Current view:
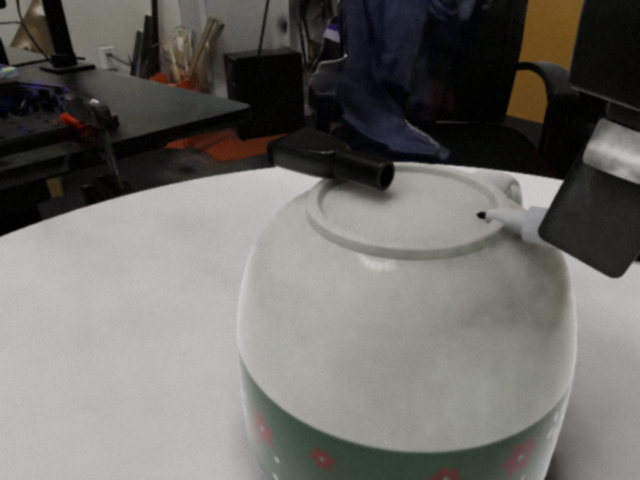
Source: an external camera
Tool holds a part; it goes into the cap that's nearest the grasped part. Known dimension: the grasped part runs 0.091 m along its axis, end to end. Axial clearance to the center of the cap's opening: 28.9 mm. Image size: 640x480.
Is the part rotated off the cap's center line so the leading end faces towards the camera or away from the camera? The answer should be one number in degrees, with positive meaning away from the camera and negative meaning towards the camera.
6
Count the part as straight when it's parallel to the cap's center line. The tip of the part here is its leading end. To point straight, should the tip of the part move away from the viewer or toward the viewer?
toward
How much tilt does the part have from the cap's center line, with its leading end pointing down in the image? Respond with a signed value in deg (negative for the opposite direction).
6
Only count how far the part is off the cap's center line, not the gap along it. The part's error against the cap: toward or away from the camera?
Away
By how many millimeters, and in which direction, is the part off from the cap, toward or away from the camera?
8.0 mm away from the camera
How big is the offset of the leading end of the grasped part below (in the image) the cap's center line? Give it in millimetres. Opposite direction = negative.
3.4
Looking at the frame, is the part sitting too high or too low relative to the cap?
Too low
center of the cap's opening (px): [386, 175]
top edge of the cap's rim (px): [389, 164]
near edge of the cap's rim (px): [380, 174]
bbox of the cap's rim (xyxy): [379, 164, 393, 187]
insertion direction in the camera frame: [-0.75, -0.32, 0.59]
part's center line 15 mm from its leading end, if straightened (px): [525, 229]
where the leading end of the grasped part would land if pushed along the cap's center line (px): [395, 189]
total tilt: 8°
